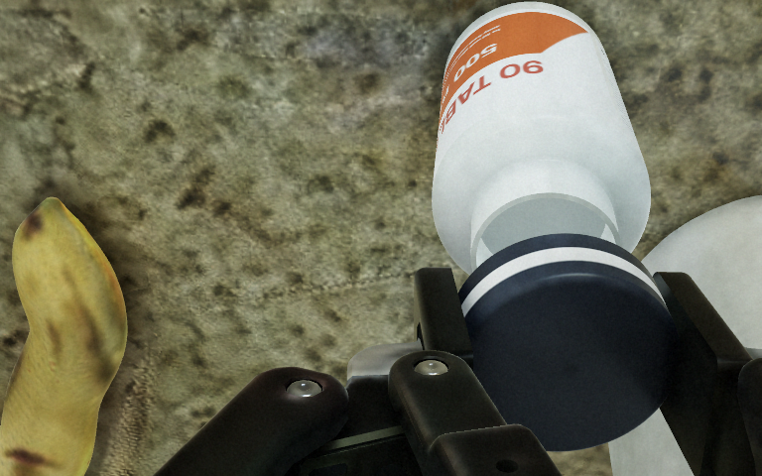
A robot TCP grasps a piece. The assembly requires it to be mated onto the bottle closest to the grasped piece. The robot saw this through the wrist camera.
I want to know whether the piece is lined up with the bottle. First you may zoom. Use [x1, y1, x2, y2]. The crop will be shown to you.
[320, 86, 710, 476]
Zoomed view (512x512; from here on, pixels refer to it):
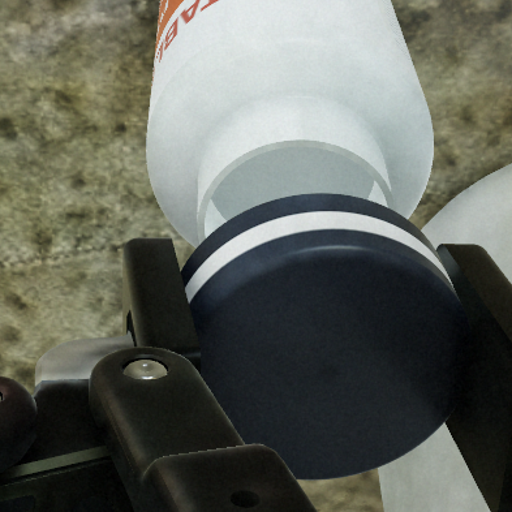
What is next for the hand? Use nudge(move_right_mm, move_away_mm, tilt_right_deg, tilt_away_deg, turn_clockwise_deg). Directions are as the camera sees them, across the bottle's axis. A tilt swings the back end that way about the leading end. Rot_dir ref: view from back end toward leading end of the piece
nudge(-0.1, 0.1, -5, 0, 0)
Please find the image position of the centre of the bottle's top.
(296, 226)
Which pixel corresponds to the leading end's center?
(307, 311)
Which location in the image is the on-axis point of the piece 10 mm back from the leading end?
(319, 353)
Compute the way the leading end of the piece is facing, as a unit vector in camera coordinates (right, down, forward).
[0.00, -0.50, 0.87]
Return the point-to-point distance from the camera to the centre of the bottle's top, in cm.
19.0 cm
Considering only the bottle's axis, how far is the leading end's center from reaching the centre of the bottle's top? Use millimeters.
23 mm
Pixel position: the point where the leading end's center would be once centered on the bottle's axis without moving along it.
(306, 311)
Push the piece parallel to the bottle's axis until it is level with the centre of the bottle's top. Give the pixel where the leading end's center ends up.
(297, 225)
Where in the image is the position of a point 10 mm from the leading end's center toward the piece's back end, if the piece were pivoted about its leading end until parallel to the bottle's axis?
(312, 355)
